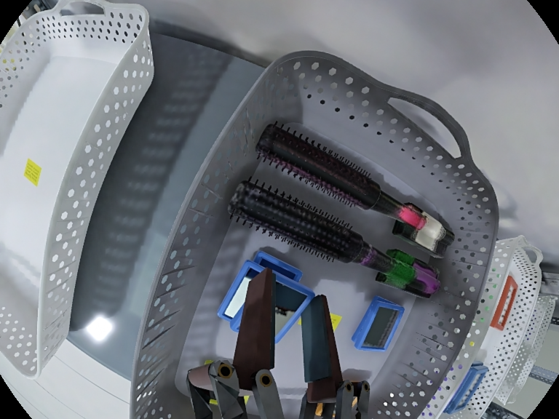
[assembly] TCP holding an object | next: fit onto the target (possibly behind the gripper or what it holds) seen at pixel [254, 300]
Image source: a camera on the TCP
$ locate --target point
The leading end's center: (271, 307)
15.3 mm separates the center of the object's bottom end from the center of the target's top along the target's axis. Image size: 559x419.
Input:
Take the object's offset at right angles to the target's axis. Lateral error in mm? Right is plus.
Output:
10 mm
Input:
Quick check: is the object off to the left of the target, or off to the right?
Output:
It's off to the right.
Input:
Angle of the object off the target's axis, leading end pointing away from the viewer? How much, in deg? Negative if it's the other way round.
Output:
-15
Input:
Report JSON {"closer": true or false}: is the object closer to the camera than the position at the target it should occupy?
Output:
{"closer": false}
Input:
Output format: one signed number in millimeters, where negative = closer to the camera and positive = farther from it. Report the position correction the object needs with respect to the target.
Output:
-4
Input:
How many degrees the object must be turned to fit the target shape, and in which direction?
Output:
2° counterclockwise
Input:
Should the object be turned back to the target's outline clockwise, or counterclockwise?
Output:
counterclockwise
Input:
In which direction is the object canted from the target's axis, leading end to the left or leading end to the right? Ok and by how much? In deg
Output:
left, 2 degrees
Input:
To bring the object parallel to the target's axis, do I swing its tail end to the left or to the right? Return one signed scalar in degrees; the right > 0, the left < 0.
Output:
-2
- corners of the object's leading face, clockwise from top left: (268, 267), (313, 289), (274, 339), (227, 323)
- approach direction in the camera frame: [-0.20, 0.05, 0.98]
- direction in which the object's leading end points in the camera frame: [-0.29, -0.20, 0.93]
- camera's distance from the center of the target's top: 17.8 cm
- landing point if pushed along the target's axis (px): (268, 300)
